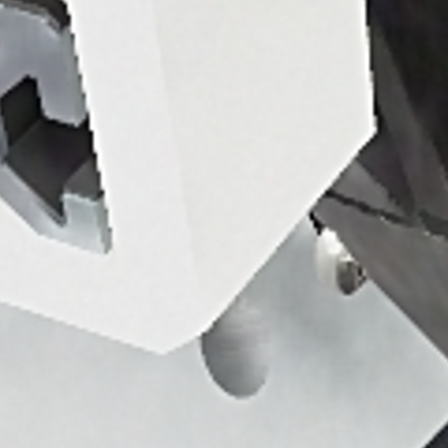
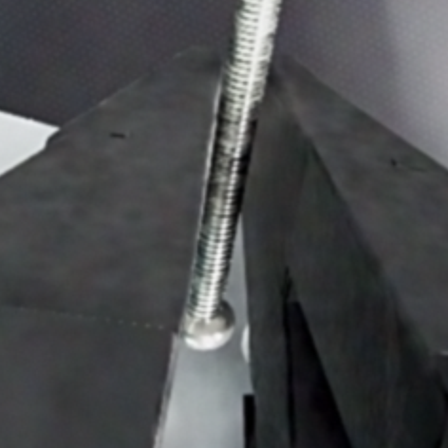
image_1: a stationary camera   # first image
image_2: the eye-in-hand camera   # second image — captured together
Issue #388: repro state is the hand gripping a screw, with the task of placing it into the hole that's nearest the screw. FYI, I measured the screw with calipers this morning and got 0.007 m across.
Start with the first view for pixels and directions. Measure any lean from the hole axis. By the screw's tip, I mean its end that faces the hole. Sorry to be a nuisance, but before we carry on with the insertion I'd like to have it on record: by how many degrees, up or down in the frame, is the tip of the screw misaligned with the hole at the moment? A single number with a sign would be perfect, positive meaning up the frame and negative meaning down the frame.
+26°

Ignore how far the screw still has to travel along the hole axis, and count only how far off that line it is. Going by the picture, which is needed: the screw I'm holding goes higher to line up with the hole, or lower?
lower

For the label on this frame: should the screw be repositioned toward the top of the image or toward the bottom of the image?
Bottom

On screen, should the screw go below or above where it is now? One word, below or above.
below

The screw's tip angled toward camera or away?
toward

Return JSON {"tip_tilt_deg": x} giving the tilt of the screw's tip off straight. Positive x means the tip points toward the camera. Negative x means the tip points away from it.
{"tip_tilt_deg": 8}

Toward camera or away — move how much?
7 mm toward the camera.

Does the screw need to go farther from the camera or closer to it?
Closer to the camera, by 7 mm.
